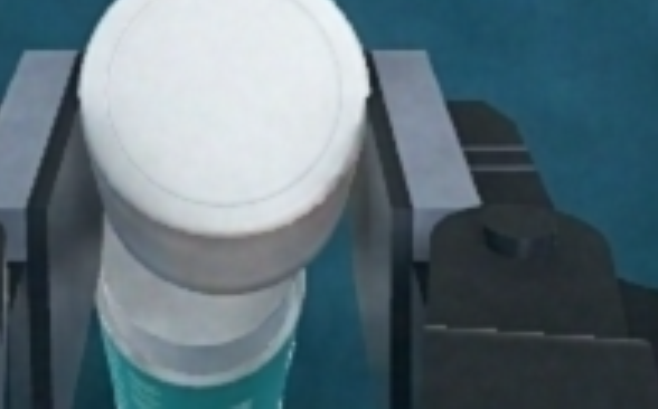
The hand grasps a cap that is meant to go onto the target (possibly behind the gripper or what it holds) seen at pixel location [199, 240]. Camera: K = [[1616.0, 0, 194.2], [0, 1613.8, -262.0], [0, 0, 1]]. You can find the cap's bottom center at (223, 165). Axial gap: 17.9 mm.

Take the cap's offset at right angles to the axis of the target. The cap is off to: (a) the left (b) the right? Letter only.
b
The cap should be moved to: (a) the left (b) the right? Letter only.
a
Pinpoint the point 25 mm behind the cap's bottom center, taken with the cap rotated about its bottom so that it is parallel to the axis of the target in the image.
(226, 71)
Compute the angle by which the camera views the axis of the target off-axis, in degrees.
16°
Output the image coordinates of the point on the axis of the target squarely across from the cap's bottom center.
(198, 188)
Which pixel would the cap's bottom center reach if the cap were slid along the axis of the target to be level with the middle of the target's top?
(222, 218)
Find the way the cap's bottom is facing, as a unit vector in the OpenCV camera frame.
[0.02, 0.49, 0.87]
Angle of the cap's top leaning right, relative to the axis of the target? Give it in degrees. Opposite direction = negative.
0
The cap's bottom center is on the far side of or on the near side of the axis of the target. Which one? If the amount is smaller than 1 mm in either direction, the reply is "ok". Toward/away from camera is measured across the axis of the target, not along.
far side
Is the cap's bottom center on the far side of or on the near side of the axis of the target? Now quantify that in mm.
far side, 2.4 mm
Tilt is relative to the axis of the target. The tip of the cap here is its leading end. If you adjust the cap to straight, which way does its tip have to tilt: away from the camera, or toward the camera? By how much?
Toward the camera, 4 degrees
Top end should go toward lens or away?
away
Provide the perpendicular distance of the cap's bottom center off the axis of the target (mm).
3.5 mm
